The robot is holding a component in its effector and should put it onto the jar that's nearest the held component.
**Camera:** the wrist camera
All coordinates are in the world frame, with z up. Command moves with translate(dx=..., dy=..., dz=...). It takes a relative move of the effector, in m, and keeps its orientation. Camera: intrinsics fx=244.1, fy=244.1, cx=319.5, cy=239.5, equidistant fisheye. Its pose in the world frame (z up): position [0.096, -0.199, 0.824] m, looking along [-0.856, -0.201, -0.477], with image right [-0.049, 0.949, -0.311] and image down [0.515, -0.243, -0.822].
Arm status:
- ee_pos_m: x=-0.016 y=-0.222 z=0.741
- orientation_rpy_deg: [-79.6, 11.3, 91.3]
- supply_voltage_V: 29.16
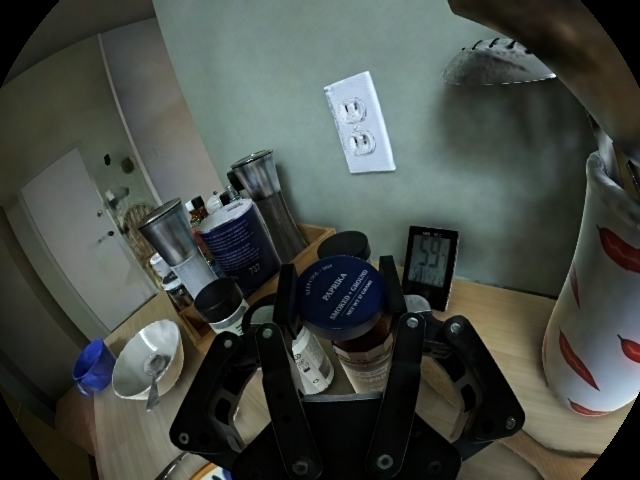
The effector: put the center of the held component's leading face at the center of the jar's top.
translate(dx=0.000, dy=0.007, dz=-0.024)
